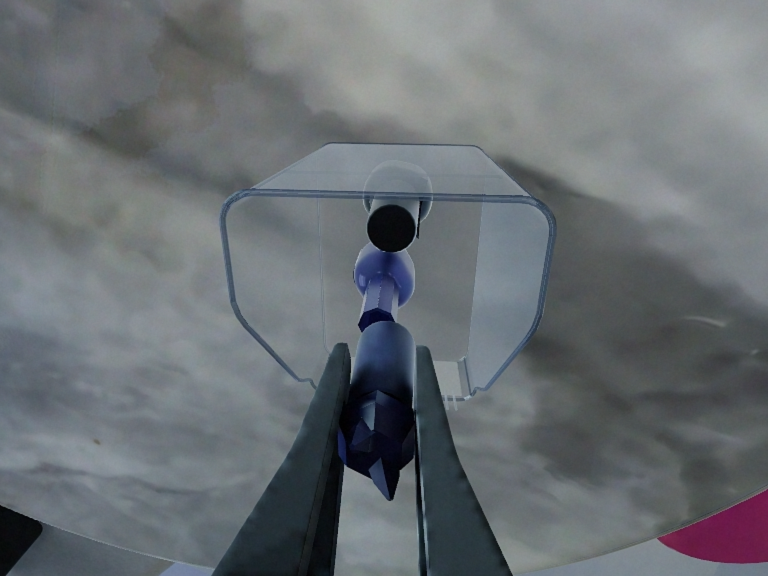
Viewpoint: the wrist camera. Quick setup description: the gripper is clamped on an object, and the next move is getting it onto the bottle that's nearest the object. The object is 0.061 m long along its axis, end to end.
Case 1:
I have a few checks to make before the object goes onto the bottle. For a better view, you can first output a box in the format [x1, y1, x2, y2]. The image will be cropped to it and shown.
[260, 210, 510, 460]
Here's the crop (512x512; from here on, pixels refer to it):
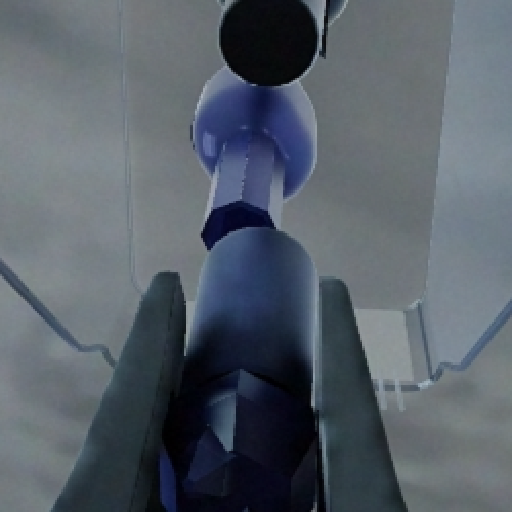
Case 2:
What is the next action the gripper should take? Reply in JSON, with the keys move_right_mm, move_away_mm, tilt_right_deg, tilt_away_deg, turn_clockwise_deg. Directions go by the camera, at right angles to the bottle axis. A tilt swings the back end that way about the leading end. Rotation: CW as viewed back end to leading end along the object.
{"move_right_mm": -4.8, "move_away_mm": 4.9, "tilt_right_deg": 0, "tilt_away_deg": 1, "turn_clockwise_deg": 0}
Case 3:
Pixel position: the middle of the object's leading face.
(259, 278)
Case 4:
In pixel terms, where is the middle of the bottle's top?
(239, 236)
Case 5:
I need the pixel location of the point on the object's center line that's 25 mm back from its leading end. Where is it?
(249, 360)
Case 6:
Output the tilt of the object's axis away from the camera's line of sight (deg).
29°
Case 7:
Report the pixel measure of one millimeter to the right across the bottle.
5.0
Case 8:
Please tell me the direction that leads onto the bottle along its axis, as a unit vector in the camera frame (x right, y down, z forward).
[0.07, -0.40, 0.92]
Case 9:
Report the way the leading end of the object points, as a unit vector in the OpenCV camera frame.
[0.06, -0.37, 0.93]
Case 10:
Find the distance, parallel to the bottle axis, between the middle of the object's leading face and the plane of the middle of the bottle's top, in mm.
23 mm
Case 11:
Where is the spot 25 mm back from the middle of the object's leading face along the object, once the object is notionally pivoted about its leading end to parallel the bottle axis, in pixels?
(248, 363)
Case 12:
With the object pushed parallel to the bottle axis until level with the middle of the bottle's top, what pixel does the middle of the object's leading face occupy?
(266, 218)
